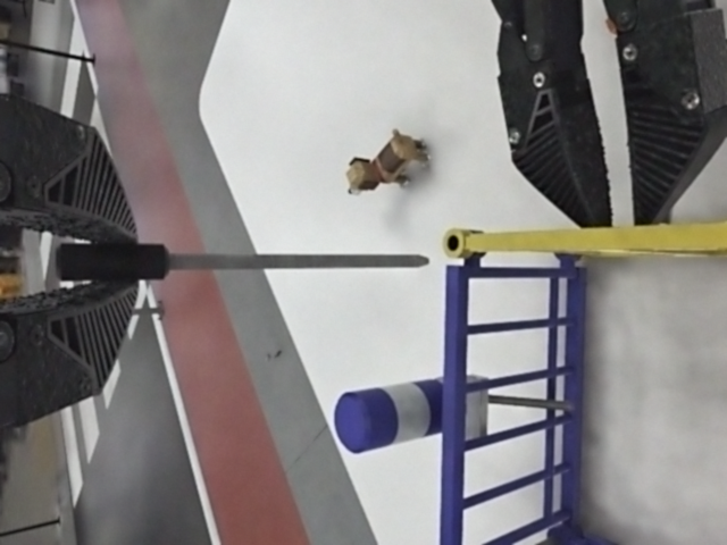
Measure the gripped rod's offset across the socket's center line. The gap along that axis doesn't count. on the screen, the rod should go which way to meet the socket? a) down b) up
b

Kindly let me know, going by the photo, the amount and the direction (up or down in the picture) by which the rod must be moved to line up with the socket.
Up, 8.5 mm

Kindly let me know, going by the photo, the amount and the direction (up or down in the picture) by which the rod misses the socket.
Down, 8.5 mm

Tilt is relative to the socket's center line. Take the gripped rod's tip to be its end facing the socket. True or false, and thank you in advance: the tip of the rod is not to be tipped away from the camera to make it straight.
False

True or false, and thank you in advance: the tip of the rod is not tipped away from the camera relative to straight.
True
